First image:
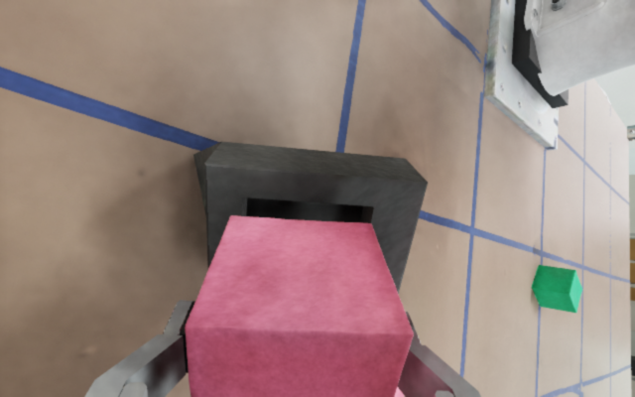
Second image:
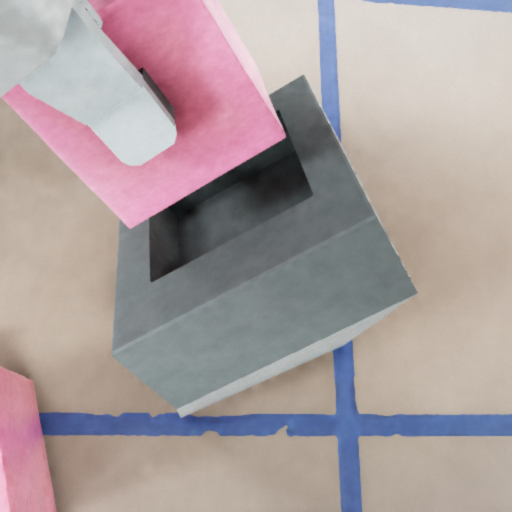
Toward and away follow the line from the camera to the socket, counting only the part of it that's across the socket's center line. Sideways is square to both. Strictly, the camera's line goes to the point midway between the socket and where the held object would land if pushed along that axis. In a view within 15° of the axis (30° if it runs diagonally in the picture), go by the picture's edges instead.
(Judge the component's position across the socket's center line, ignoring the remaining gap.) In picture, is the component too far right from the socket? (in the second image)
Yes
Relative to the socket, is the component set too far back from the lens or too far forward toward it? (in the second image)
Too far back from the lens, 2.2 mm.
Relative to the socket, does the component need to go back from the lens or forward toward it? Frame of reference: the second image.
Forward toward the lens, 2.2 mm.
